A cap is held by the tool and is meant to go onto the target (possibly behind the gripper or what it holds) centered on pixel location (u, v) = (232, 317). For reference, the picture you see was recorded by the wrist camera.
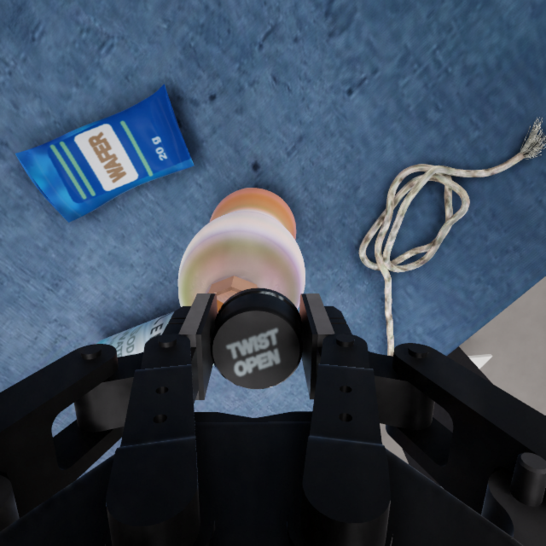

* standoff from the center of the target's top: 0.0162 m
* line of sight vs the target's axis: 25 degrees
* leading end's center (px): [258, 329]
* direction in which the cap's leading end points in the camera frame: [-0.02, -0.30, 0.95]
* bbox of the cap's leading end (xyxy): [214, 288, 302, 368]
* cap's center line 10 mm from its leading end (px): [258, 341]
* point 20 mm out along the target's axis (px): [227, 340]
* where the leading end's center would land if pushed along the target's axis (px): [259, 311]
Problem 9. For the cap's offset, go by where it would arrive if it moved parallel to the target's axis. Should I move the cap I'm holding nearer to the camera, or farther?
I should move it farther.
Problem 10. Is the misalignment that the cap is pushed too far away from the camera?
No
